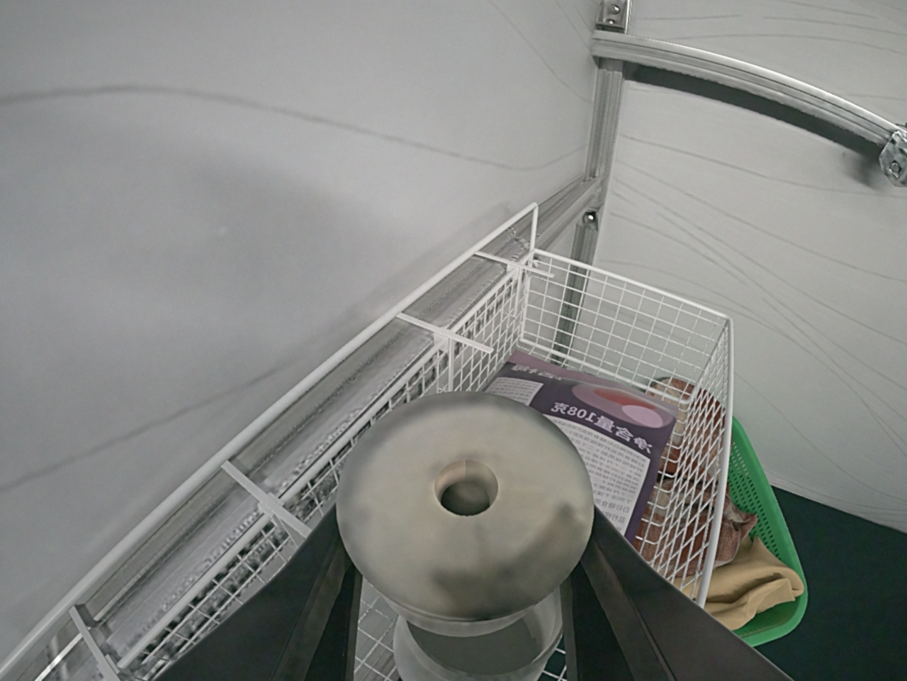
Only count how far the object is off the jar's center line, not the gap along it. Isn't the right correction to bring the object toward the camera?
Yes
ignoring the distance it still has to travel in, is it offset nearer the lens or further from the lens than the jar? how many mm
further from the lens, 10.4 mm
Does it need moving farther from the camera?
No.
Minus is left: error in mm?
-9.2 mm
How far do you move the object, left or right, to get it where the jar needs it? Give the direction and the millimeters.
9.2 mm right
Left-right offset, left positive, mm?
9.2 mm
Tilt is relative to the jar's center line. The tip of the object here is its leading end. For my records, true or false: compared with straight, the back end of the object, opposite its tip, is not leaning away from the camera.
True
